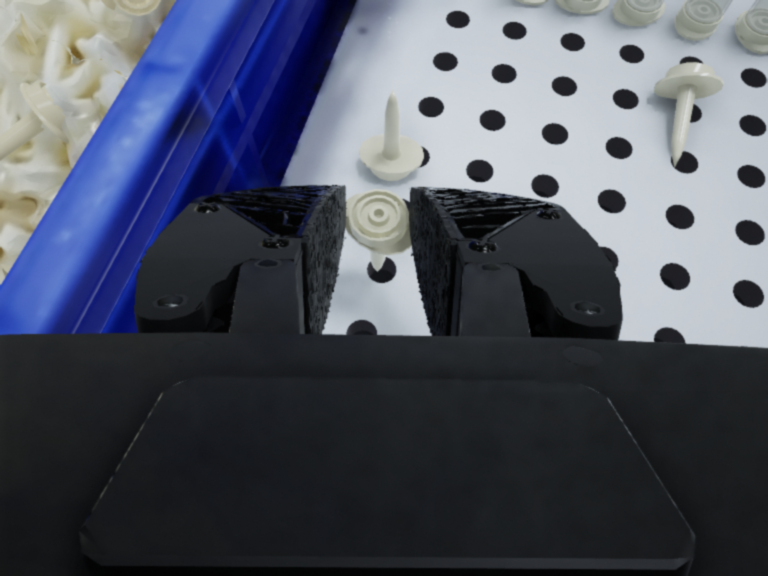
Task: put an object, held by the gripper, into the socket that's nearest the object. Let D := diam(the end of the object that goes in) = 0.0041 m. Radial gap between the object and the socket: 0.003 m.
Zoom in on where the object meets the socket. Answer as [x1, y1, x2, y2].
[310, 200, 410, 300]
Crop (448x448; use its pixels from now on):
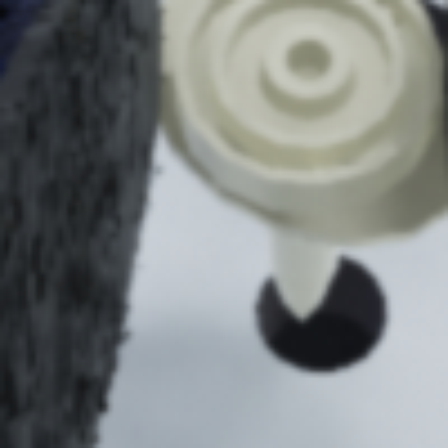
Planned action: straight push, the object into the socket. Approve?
Yes. It's lined up and straight, so push it straight in.
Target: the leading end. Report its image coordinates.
(301, 321)
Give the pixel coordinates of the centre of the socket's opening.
(321, 312)
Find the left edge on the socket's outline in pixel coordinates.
(255, 313)
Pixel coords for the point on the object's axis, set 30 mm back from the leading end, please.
(306, 127)
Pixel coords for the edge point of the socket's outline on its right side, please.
(388, 310)
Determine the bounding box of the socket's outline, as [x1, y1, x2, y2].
[255, 252, 387, 373]
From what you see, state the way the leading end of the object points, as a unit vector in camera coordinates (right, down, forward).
[-0.02, 0.40, 0.92]
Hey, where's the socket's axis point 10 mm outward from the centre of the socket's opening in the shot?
(321, 254)
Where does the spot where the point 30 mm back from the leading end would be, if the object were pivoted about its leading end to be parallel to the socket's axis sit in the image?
(296, 129)
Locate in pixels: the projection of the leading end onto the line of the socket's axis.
(321, 302)
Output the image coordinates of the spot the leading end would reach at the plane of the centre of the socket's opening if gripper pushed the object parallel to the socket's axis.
(301, 330)
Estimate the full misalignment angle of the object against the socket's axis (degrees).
1 degree
